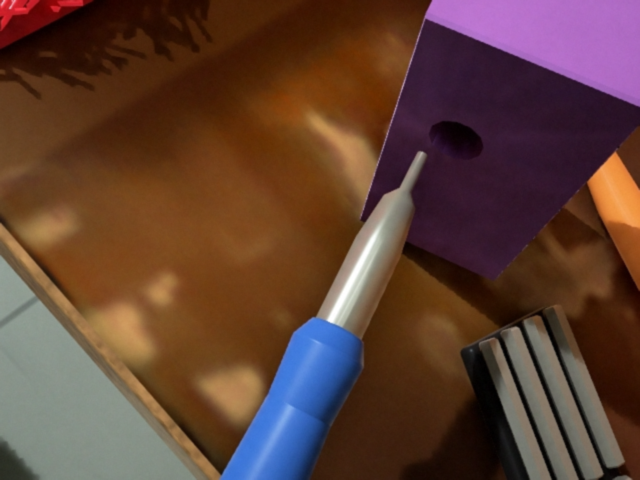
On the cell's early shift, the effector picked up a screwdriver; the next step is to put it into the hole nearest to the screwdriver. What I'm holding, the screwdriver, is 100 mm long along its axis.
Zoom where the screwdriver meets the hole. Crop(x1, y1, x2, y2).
crop(300, 60, 590, 350)
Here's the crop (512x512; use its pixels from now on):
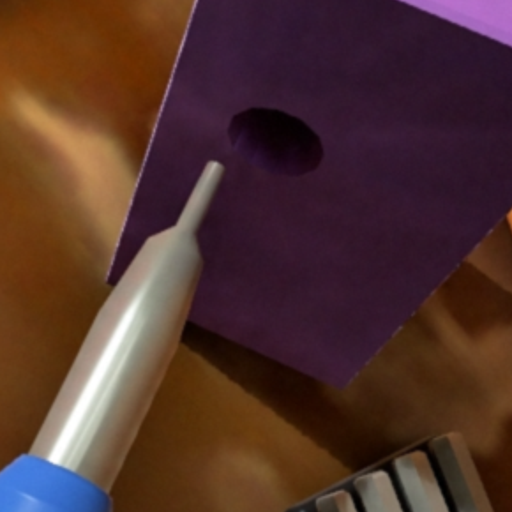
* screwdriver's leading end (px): (216, 167)
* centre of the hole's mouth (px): (274, 142)
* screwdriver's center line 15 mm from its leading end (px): (137, 332)
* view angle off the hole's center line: 52°
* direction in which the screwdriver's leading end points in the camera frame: [0.44, -0.86, 0.25]
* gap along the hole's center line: 2.3 mm
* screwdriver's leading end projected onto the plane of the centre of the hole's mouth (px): (226, 145)
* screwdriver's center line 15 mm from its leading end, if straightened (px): (143, 322)
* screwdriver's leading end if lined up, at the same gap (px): (264, 165)
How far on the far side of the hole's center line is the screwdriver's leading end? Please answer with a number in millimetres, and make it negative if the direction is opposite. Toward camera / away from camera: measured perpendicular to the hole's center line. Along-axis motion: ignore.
2.7
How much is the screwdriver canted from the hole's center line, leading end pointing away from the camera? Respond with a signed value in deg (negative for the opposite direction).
-10
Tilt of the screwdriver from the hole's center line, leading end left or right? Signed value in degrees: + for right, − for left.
1
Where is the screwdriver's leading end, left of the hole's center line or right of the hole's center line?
left
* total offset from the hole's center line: 4.3 mm
